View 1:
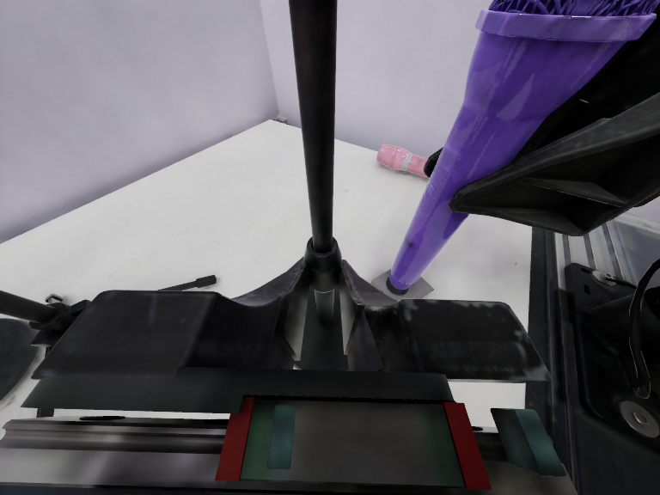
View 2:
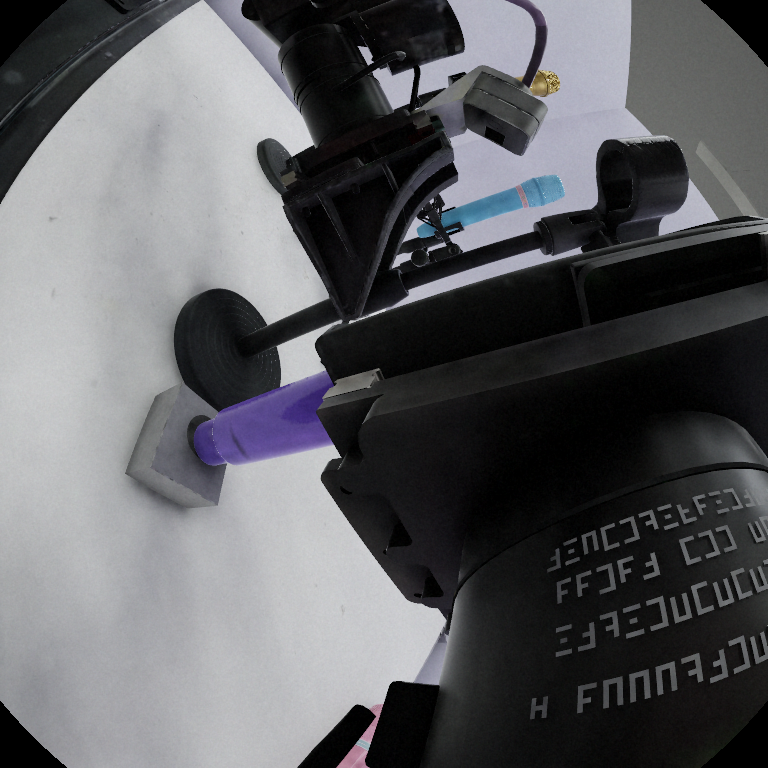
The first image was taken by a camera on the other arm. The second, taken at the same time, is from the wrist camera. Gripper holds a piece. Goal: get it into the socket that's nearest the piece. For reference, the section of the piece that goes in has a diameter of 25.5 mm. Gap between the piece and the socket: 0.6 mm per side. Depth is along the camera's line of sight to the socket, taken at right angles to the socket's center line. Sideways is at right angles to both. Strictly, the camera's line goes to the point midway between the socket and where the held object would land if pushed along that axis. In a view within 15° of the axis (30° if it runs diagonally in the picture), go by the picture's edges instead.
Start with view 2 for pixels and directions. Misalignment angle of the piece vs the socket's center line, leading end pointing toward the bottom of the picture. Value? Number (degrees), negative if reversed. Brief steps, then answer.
Leading end at (209, 443)
50 mm back along its center line: (274, 424)
If it were straight, that would be at (274, 425)
The difference has a component of 0.5 px toward the top of the picture
At about 2.07 px/mm, that's 0.5 / 2.07 = 0.2 mm
Its rear end leans asin(0.2 / 50) = 0° that way
Final answer: 0
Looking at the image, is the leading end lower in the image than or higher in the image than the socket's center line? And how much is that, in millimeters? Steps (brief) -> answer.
Leading end at (209, 443), socket at (204, 437)
Gap along the axis ≈ 4.3 mm
Pushed straight in, it lands at (205, 445)
Its miss has a component of 7.4 px toward the bottom of the picture
Scale that way ≈ 1.74 px/mm
Offset = 7.4 / 1.74 = 4.3 mm
Final answer: lower, 4.3 mm
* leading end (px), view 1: (399, 280)
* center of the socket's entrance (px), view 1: (397, 284)
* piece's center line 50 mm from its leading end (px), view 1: (414, 256)
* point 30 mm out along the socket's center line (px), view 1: (404, 272)
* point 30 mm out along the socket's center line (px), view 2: (239, 426)
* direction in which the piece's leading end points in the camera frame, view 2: [-0.91, 0.28, 0.30]
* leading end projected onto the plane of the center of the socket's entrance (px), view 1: (398, 282)
